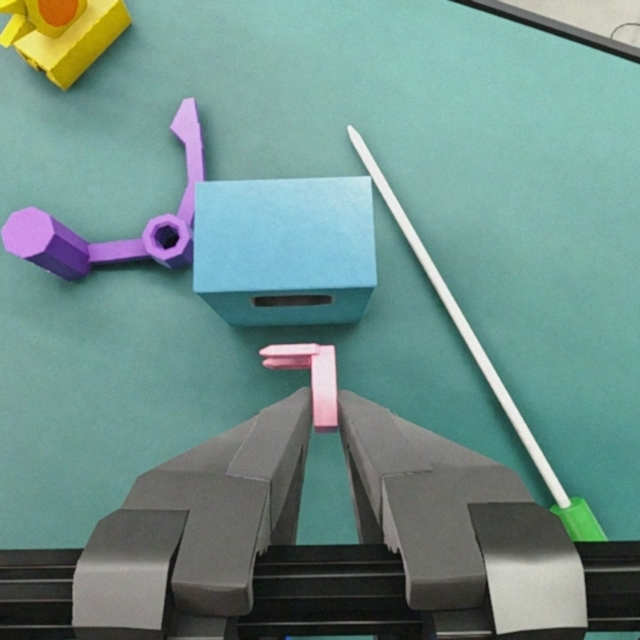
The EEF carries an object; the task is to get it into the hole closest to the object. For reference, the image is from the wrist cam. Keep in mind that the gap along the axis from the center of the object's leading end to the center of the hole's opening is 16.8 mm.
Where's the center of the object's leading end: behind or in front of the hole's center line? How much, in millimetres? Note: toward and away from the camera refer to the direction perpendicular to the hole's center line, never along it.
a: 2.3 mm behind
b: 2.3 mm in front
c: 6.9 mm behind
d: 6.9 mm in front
c
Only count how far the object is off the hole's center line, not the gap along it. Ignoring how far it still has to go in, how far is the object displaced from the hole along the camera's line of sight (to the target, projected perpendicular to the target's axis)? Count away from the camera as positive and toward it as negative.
+6.9 mm
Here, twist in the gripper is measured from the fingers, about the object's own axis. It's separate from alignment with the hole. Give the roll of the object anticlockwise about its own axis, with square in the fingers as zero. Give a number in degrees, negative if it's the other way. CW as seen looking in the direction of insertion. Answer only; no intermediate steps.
-0.3
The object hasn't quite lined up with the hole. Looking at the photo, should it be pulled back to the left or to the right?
It should be pulled back to the left.
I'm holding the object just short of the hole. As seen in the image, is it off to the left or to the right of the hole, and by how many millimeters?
To the right, 1.5 mm
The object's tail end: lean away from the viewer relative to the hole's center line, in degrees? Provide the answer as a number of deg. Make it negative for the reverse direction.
-15.6
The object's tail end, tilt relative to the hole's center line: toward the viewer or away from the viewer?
toward
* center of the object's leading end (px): (297, 352)
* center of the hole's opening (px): (292, 301)
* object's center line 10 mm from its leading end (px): (298, 379)
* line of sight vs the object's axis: 66.9°
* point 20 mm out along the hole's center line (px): (293, 359)
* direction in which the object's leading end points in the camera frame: [-0.04, -0.89, 0.45]
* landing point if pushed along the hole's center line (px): (296, 305)
